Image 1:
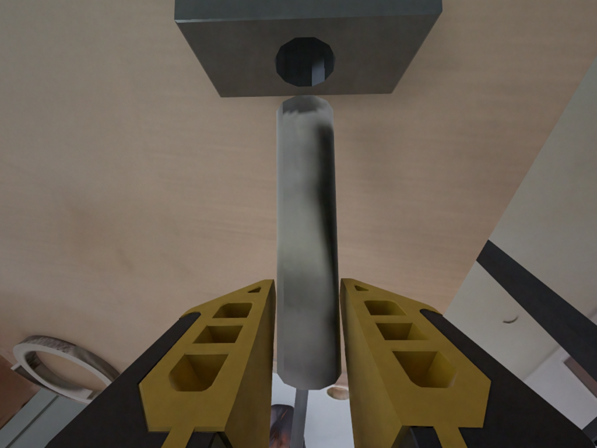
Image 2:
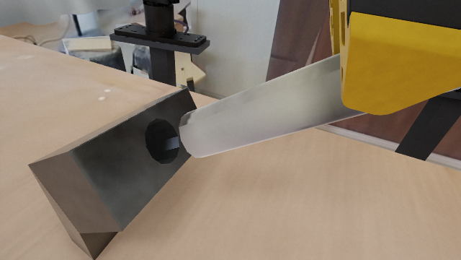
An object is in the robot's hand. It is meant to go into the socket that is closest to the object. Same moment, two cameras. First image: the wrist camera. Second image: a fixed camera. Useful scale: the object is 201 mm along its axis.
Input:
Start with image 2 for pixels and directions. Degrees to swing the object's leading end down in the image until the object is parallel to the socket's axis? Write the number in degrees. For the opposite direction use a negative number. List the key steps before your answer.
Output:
Leading end at (194, 135)
50 mm back along its center line: (277, 108)
If it were straight, that would be at (279, 112)
The difference has a component of 4.4 px up in the image
At about 2.12 px/mm, that's 4.4 / 2.12 = 2.1 mm
Its rear end leans asin(2.1 / 50) = 2° that way, so its leading end points down in the image
Answer: -2
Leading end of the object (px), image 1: (304, 114)
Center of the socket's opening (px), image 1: (304, 65)
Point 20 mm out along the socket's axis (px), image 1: (305, 105)
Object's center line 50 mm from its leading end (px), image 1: (304, 218)
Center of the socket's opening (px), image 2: (163, 141)
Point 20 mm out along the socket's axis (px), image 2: (189, 133)
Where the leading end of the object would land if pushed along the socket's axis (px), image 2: (164, 143)
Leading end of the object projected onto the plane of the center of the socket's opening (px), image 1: (304, 68)
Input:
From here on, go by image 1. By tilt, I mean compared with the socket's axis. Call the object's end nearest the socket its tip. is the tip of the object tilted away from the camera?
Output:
yes
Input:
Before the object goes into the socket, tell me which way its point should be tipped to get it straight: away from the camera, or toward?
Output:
Toward
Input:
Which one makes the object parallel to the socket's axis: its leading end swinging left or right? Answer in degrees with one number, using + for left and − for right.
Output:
0
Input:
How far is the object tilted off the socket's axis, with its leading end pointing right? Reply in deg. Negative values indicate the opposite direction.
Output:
0
